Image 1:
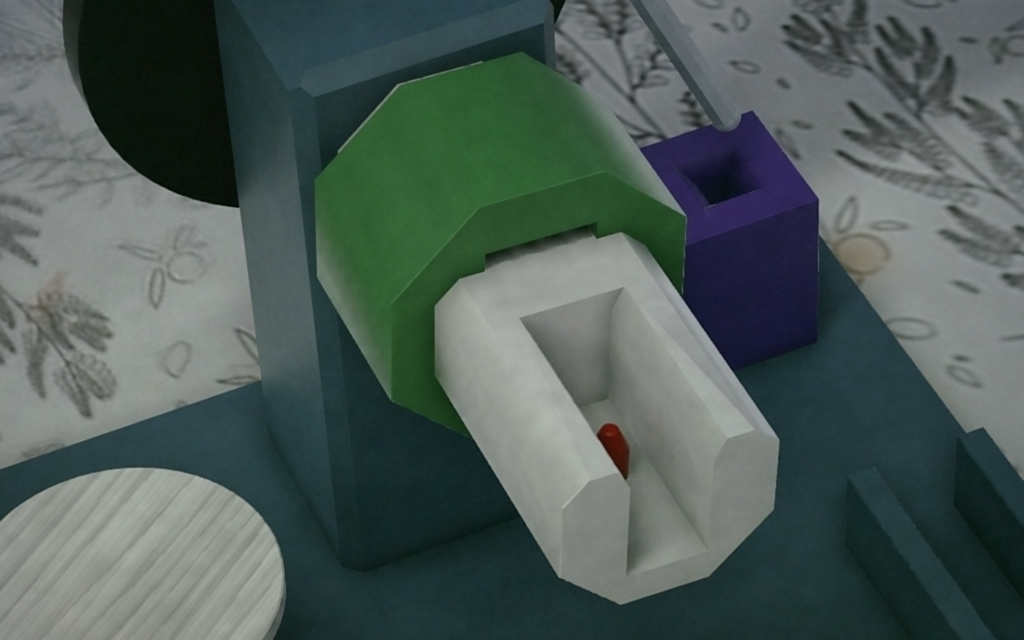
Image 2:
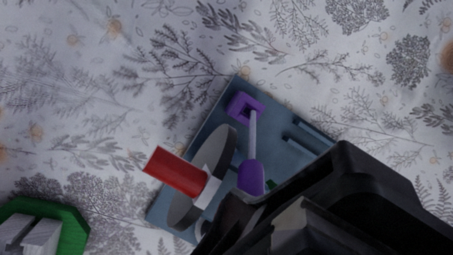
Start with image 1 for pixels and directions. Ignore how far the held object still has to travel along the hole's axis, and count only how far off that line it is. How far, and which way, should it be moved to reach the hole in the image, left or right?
2.1 mm left
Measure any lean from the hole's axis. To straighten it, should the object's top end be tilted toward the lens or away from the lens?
Away from the lens, 10 degrees.
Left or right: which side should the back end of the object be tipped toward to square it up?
Right
